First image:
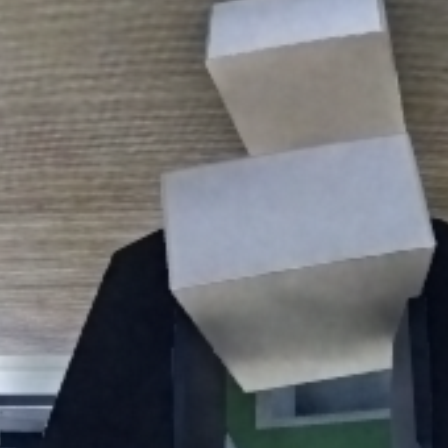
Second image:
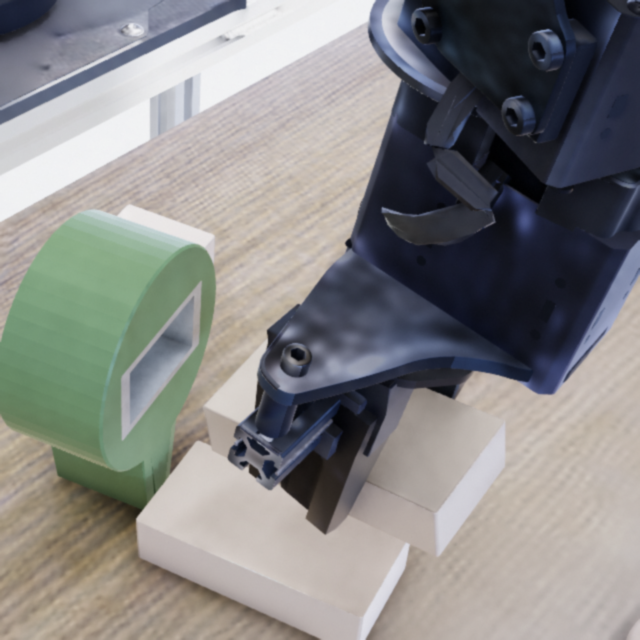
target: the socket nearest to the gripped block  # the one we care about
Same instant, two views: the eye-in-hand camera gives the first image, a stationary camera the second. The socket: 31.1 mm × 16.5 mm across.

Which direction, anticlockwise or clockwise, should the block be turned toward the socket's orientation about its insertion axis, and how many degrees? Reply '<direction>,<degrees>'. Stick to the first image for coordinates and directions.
clockwise,6.9

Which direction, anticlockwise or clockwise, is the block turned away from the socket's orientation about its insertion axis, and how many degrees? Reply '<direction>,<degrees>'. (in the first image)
anticlockwise,6.9

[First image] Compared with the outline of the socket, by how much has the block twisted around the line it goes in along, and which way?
Anticlockwise, 6.9°.

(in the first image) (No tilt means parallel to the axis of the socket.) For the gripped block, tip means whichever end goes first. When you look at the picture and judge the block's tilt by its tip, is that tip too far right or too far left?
The tip is too far left.

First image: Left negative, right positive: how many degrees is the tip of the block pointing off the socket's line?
-10.9°

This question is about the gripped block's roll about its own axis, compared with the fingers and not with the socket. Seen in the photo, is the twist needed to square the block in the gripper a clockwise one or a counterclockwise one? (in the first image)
It's a clockwise twist.

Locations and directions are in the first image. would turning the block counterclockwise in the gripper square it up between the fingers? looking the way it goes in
no

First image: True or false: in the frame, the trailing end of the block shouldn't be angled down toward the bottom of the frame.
True
